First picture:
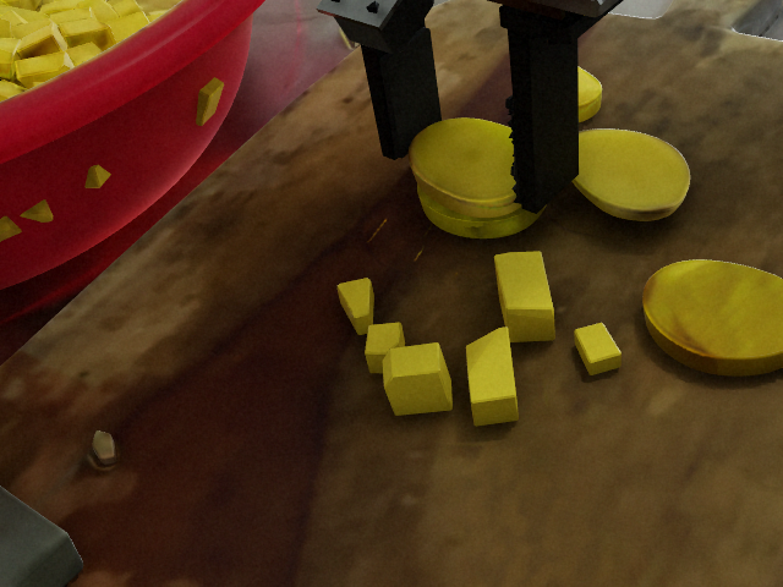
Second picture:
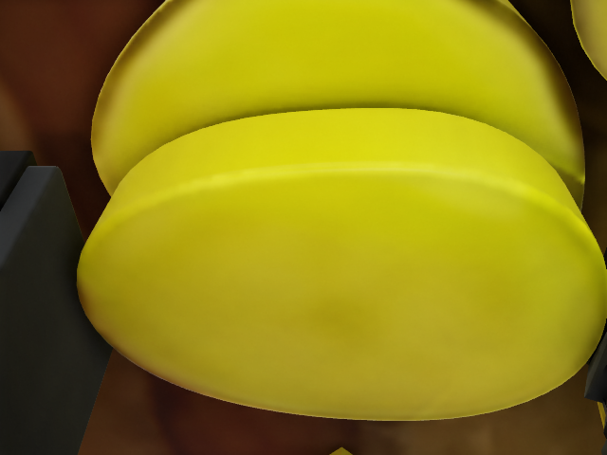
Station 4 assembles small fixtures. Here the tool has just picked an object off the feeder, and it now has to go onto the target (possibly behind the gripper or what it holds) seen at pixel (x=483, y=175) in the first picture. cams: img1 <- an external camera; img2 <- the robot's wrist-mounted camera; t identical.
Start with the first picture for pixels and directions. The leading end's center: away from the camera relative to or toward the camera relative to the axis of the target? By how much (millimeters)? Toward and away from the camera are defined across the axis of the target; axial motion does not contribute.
3.9 mm toward

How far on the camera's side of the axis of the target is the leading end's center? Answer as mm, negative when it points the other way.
3.9

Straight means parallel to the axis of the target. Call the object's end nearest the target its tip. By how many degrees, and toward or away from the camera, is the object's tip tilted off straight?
3.5 degrees, away from the camera.

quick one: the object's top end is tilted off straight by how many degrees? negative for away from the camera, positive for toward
+3.5°
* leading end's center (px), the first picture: (475, 176)
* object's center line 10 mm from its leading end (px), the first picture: (471, 156)
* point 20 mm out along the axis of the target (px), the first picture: (478, 134)
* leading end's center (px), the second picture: (342, 248)
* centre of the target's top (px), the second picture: (342, 197)
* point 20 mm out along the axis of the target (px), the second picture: (340, 329)
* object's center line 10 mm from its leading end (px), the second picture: (342, 316)
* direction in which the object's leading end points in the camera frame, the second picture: [0.04, -0.71, 0.70]
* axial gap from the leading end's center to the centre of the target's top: 3.1 mm
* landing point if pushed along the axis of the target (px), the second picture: (342, 231)
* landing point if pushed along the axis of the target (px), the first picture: (475, 182)

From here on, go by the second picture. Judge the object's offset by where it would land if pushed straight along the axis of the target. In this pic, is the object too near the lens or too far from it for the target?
Too far

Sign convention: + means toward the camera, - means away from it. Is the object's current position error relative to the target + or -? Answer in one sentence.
The error is -.
